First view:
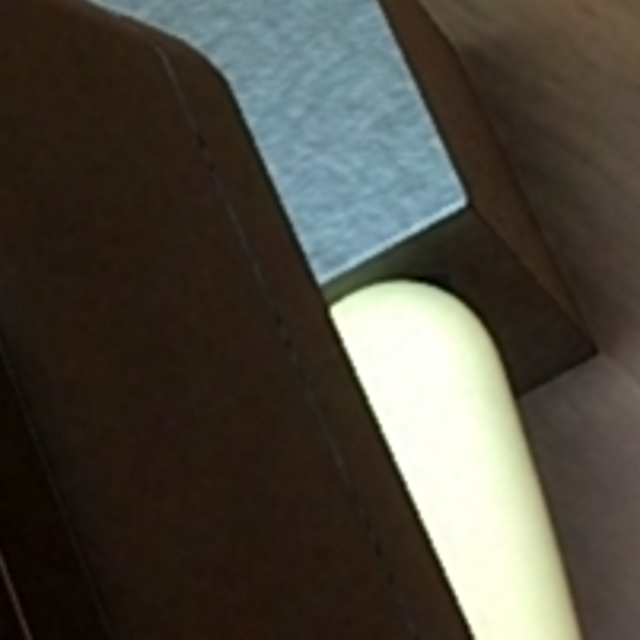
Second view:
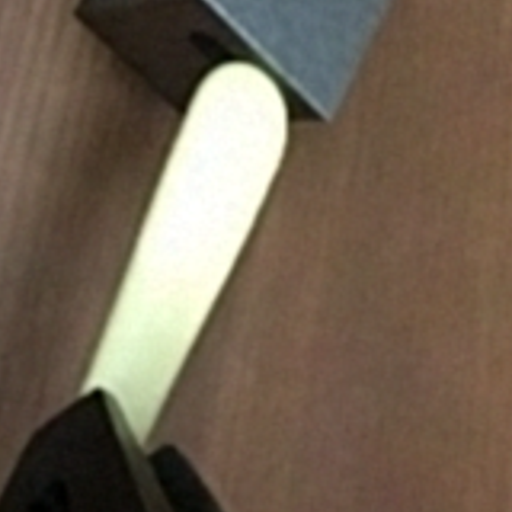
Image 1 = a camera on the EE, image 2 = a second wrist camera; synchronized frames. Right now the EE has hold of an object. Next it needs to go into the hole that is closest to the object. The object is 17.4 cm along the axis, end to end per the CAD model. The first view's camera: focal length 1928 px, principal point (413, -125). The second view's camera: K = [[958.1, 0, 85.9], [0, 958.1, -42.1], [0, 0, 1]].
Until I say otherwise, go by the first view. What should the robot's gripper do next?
Swing the object's rear end 3° to the right and 9° away from the viewer, pivoting on its leading end. Shift the object 1.7 mm to the left and 6.3 mm away from the viewer. Then slide it straight in.

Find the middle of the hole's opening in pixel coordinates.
(353, 332)

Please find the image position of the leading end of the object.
(358, 300)

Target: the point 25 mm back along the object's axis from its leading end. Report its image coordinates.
(429, 516)

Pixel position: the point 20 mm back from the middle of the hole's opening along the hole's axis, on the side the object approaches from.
(422, 509)

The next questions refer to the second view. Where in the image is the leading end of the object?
(259, 76)

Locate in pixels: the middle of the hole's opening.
(230, 67)

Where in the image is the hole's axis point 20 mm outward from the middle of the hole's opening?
(184, 149)

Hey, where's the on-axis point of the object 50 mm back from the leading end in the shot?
(162, 304)

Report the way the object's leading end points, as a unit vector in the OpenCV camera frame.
[0.43, -0.70, 0.57]

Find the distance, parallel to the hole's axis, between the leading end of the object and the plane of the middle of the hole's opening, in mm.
0.2 mm

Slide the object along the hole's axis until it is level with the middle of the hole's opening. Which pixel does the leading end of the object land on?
(259, 75)

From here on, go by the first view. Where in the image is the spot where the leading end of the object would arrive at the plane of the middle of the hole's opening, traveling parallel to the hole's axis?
(358, 299)
